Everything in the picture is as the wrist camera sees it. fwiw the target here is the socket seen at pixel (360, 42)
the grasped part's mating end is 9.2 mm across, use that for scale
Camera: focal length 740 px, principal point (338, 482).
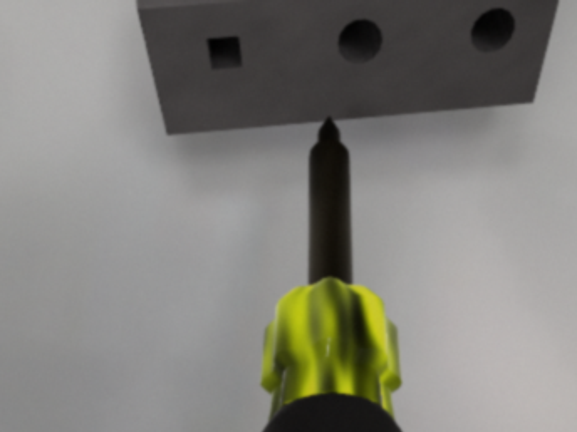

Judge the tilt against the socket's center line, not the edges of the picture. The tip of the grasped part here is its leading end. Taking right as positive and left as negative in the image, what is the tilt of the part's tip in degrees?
6°
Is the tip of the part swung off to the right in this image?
Yes.
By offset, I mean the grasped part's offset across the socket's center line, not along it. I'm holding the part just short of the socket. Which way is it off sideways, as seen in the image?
Left.
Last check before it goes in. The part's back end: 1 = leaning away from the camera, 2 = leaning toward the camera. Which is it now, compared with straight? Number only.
2
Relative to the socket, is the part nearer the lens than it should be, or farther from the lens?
Farther
